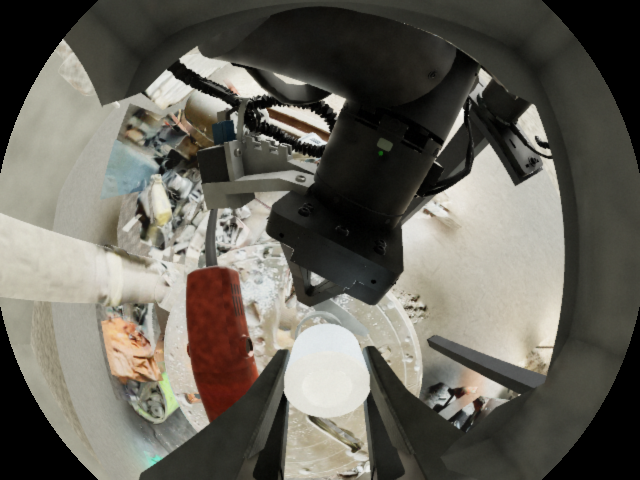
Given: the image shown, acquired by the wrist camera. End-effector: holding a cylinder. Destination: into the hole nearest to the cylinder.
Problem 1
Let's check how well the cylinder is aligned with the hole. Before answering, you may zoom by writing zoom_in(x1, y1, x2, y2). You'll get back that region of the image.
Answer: zoom_in(250, 280, 400, 430)
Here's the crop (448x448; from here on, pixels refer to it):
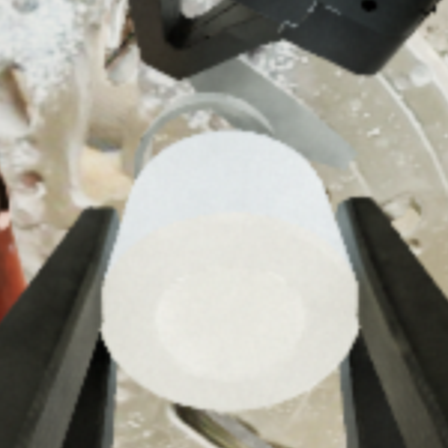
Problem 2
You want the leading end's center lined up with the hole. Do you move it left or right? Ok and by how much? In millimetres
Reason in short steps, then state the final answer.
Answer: Leading end at [227, 217], hole at [207, 174]
Gap along the axis ≈ 60.8 mm
Pushed straight in, it lands at [229, 151]
Its miss has a component of 21.5 px right
Scale that way ≈ 3.84 px/mm
Offset = 21.5 / 3.84 = 5.6 mm
So: left, 5.6 mm
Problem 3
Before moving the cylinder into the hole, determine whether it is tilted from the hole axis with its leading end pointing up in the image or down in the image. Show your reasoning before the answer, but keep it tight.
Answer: Leading end at [227, 217]
30 mm back along its center line: [230, 317]
If it were straight, that would be at [225, 281]
The difference has a component of 38.3 px down in the image
At about 6.57 px/mm, that's 38.3 / 6.57 = 5.8 mm
Its tail end leans asin(5.8 / 30) = 11° that way, so its leading end points up in the image
So: up
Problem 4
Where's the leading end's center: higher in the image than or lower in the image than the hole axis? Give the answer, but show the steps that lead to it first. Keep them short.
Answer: Leading end at [227, 217], hole at [207, 174]
Gap along the axis ≈ 60.8 mm
Pushed straight in, it lands at [229, 151]
Its miss has a component of 22.7 px up in the image
Scale that way ≈ 3.65 px/mm
Offset = 22.7 / 3.65 = 6.2 mm
So: higher
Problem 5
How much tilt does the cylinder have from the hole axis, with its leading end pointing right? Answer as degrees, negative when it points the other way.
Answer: -1
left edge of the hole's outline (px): [140, 172]
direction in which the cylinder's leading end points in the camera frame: [0.01, 0.01, 1.00]
